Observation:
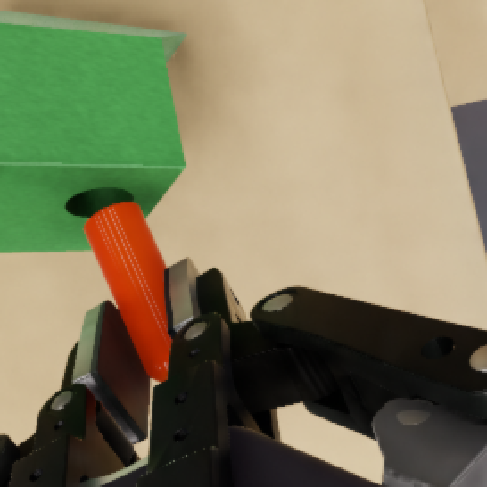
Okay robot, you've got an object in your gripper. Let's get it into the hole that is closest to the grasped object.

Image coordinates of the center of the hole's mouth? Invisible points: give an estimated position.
(99, 203)
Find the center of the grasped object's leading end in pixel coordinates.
(111, 217)
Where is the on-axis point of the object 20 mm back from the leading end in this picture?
(139, 281)
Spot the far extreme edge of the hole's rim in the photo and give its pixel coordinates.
(101, 216)
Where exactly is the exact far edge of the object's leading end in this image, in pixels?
(113, 229)
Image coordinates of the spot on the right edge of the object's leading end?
(139, 206)
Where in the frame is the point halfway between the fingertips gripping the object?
(155, 310)
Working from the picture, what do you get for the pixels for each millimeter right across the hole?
3.6
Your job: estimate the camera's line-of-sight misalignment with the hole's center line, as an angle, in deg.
66
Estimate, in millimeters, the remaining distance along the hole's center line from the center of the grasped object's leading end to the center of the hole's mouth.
6.1 mm
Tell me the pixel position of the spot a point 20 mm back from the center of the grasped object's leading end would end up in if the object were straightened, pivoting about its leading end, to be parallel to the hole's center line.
(122, 286)
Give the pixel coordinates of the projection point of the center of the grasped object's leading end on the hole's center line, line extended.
(102, 223)
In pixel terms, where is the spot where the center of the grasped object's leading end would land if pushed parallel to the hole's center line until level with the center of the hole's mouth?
(108, 197)
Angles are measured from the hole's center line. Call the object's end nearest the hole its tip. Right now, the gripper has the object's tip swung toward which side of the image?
Left
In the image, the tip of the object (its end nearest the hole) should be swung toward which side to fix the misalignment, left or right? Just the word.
right
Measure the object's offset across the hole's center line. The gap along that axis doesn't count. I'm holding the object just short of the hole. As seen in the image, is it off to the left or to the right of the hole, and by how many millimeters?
To the right, 2.6 mm
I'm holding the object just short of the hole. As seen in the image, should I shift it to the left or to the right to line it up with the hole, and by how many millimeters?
To the left, 2.6 mm
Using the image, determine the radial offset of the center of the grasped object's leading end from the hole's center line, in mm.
3.9
